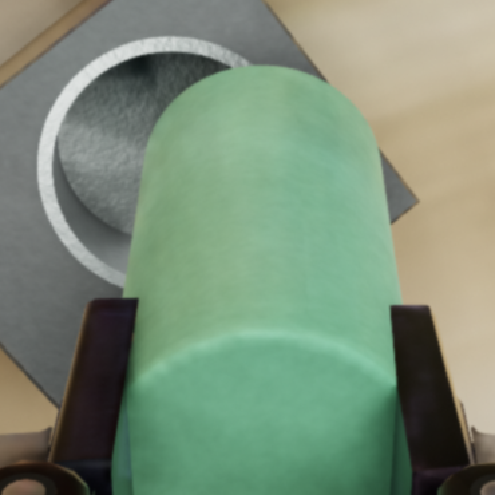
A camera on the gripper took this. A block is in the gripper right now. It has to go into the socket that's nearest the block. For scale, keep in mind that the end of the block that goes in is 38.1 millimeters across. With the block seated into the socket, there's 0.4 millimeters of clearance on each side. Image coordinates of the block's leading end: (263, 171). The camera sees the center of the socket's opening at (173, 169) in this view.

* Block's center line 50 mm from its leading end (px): (262, 350)
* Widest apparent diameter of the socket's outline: 239 px
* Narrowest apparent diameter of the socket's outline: 231 px
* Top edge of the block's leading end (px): (260, 62)
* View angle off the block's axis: 28 degrees
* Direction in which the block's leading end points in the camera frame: [-0.06, -0.51, 0.86]

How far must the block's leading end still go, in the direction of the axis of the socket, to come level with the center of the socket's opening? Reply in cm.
Unclear from nearly end-on: about 0.00 to 2.30 cm. A side view would settle it.
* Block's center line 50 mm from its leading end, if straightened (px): (307, 249)
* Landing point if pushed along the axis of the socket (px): (258, 163)

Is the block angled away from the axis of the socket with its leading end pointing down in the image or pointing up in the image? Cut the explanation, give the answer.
Up

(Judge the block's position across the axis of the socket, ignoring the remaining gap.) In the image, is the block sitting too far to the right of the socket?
Yes

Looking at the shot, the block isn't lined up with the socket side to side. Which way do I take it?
Left

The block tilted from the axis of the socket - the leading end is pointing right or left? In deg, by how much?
Right, 7 degrees
